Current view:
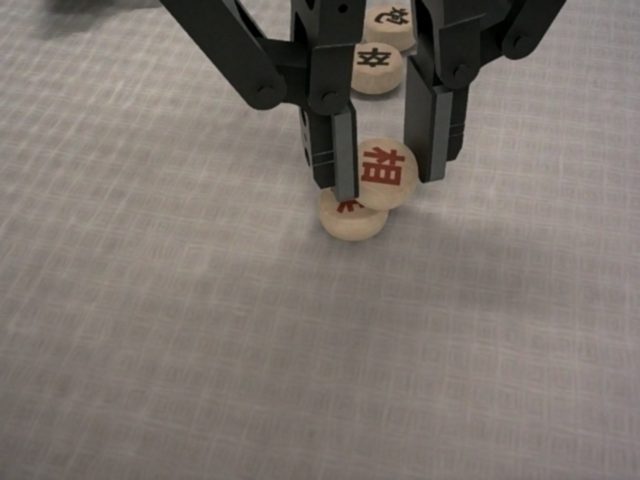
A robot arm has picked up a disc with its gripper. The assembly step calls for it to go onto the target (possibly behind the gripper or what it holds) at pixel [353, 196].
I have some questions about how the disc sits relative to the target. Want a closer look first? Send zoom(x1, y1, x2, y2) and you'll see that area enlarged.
zoom(300, 100, 530, 330)
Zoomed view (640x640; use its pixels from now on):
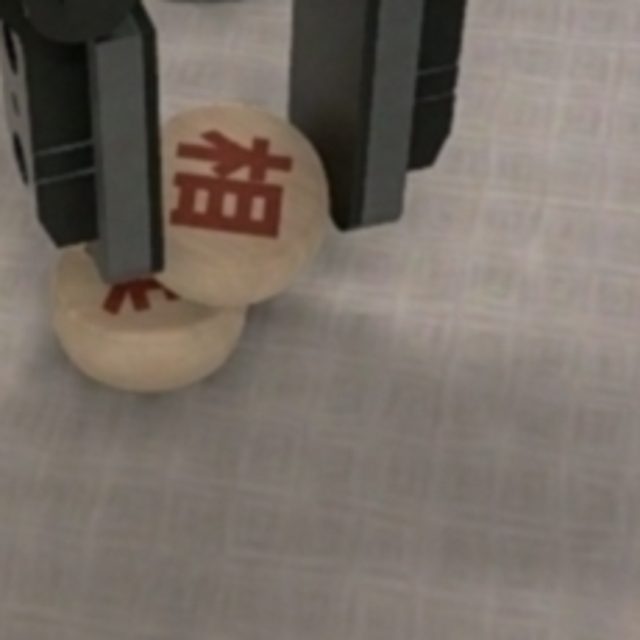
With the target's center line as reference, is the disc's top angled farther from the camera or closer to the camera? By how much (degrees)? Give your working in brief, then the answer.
Bottom at (222, 226)
10 mm back along its center line: (230, 185)
If it were straight, that would be at (222, 165)
The difference has a component of 16.4 px closer to the camera
At about 5.65 px/mm, that's 16.4 / 5.65 = 2.9 mm
Its top leans asin(2.9 / 10) = 17° that way, so its bottom points farther from the camera
Final answer: closer, 17°
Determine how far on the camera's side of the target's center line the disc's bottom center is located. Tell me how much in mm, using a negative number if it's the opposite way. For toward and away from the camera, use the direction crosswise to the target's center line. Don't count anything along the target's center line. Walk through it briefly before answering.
Bottom at (222, 226), target at (147, 268)
Gap along the axis ≈ 4.6 mm
Pushed straight on, it lands at (222, 253)
Its miss has a component of 13.4 px farther from the camera
Scale that way ≈ 5.63 px/mm
Offset = 13.4 / 5.63 = 2.4 mm
Final answer: -2.4
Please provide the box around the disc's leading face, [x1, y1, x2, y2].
[126, 145, 317, 311]
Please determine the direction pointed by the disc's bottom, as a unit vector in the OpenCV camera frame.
[-0.03, 0.43, 0.90]
